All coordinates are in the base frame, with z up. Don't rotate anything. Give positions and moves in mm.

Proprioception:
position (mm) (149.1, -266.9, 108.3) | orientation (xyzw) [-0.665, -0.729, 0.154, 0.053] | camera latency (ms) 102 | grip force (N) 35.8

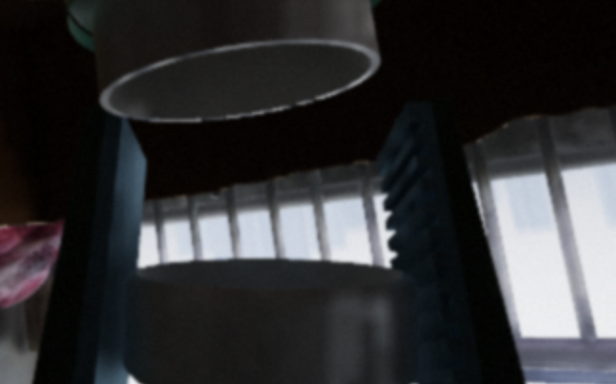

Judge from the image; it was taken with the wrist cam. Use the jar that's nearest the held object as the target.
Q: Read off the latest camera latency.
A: 102 ms
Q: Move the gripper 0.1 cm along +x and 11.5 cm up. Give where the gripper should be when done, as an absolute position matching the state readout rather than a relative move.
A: (150.1, -266.9, 223.3)
